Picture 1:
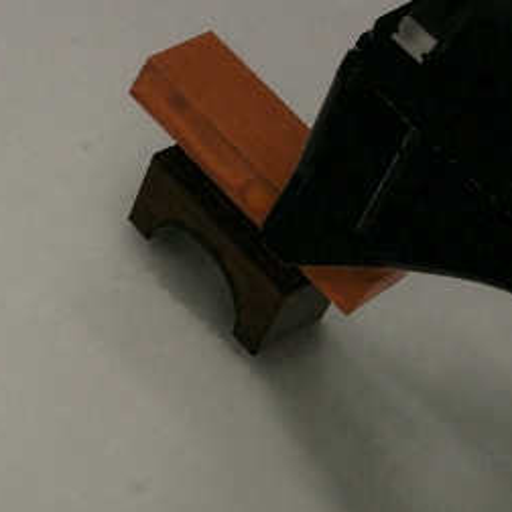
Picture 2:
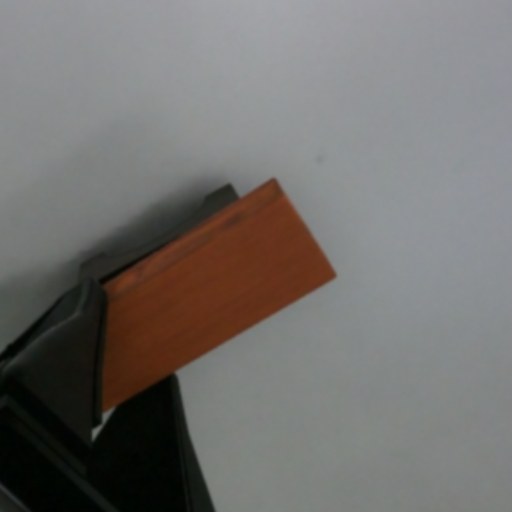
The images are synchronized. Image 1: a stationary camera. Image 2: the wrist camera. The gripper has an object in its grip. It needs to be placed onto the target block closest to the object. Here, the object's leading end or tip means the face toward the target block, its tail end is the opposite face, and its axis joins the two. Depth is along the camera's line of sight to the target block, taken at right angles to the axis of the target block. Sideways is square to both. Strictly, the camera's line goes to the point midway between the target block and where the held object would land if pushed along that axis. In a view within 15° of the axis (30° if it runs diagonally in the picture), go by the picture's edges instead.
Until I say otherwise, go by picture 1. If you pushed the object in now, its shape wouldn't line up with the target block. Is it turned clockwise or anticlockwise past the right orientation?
It's turned anticlockwise past it.
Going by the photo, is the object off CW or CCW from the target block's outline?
It's off 6° CCW.
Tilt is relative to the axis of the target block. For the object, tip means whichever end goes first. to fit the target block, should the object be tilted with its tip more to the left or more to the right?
right
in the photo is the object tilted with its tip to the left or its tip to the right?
left
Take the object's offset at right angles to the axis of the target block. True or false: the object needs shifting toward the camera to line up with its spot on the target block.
False
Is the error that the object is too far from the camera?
No
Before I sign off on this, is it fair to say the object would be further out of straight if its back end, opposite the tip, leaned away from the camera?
Yes
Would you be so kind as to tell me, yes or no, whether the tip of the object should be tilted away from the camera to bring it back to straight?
Yes
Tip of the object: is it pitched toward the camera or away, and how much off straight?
Toward, 5°
